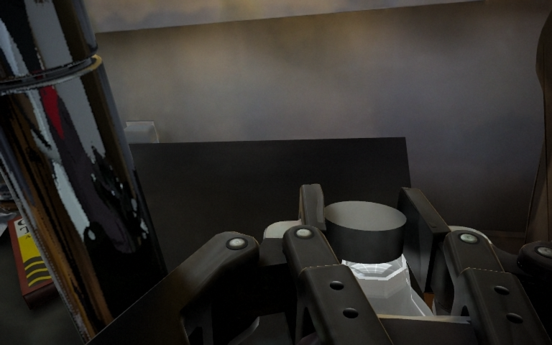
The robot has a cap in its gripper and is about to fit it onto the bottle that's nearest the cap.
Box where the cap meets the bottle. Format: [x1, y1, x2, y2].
[310, 170, 450, 310]
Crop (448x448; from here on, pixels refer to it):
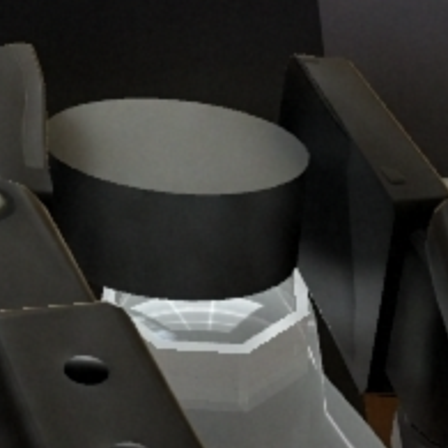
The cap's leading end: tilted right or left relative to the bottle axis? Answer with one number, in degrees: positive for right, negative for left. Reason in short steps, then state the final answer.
Leading end at (164,240)
10 mm back along its center line: (171,158)
If it were straight, that would be at (161,169)
The difference has a component of 9.3 px right
At about 9.1 px/mm, that's 9.3 / 9.1 = 1.0 mm
Its top leans asin(1.0 / 10) = 6° that way, so its leading end points left
Answer: -6
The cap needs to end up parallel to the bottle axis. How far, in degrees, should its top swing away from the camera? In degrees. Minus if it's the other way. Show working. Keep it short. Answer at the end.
Leading end at (164,240)
10 mm back along its center line: (171,158)
If it were straight, that would be at (161,169)
The difference has a component of 13.6 px away from the camera
At about 5.32 px/mm, that's 13.6 / 5.32 = 2.6 mm
Its top leans asin(2.6 / 10) = 15° that way, so its leading end points toward the camera
Answer: -15
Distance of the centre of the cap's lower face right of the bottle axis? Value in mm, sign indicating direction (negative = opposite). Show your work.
Leading end at (164,240), bottle at (204,281)
Gap along the axis ≈ 6.1 mm
Pushed straight on, it lands at (166,281)
Its miss has a component of 38.5 px left
Scale that way ≈ 8.77 px/mm
Offset = 38.5 / 8.77 = 4.4 mm
Answer: -4.4
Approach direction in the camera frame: [0.12, 0.87, 0.48]
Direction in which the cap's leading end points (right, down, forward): [-0.02, 0.96, 0.27]
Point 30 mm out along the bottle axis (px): (200,61)
